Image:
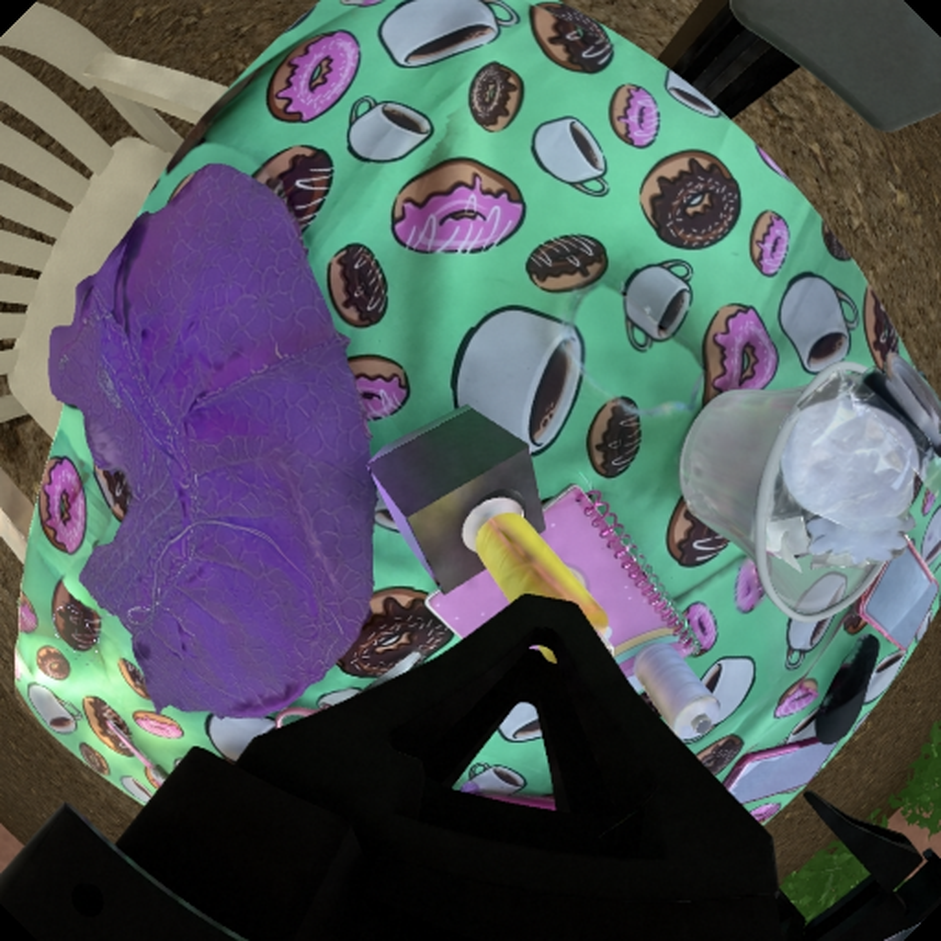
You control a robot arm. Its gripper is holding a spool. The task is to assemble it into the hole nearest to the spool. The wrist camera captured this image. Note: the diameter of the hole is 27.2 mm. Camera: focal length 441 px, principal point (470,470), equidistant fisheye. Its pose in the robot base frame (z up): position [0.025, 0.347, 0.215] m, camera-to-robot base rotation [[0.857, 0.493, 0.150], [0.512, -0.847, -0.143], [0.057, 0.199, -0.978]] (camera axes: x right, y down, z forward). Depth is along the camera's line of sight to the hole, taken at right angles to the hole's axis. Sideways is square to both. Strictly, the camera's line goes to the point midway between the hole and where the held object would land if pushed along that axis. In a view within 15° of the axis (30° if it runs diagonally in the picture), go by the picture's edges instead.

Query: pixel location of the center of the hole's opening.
(495,522)

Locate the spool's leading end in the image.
(492,525)

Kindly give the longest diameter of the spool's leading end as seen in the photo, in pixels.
67 px

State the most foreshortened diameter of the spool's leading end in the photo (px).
50 px

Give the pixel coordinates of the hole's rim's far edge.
(512,538)

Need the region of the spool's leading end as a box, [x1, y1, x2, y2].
[461, 496, 522, 552]

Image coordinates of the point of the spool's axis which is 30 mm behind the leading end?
(534,580)

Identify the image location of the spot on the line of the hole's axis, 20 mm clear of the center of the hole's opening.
(527,552)

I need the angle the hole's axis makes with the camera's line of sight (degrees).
48°

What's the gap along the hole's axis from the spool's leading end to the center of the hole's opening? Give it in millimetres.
5.8 mm

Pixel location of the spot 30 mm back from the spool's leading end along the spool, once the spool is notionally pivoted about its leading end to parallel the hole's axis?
(546,576)

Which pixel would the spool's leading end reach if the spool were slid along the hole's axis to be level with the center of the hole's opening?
(484,517)

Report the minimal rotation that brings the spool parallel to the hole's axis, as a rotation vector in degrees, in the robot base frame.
[-3, 7, 2]

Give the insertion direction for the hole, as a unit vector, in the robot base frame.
[-0.52, 0.00, -0.86]

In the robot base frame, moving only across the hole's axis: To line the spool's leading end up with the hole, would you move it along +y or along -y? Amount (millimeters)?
-y, 0.3 mm

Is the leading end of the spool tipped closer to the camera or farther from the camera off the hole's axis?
Farther

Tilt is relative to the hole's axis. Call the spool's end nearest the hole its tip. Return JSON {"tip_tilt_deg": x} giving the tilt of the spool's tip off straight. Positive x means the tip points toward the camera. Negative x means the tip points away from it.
{"tip_tilt_deg": -6}

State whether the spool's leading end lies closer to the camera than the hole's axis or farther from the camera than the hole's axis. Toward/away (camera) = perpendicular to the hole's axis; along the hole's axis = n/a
Closer

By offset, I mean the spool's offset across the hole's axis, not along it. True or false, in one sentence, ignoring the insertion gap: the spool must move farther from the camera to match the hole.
True, it must move farther from the camera.

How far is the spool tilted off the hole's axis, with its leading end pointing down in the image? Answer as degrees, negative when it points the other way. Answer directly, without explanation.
-6

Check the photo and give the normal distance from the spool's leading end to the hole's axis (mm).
6.3 mm
